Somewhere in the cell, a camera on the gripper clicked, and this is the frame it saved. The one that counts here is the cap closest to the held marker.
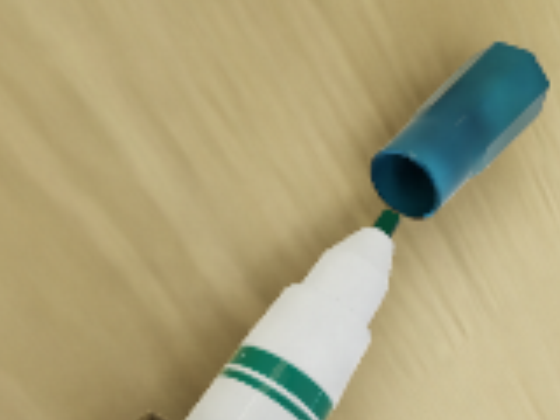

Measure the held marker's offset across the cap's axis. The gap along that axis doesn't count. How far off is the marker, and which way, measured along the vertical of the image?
2.3 mm toward the bottom

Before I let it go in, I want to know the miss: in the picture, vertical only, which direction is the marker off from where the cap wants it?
Down

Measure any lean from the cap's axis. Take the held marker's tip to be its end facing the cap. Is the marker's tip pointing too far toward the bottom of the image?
No

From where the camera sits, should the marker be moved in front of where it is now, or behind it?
in front

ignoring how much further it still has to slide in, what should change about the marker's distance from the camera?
make it closer

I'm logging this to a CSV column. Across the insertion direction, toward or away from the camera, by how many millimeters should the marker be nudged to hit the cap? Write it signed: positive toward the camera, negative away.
1.7
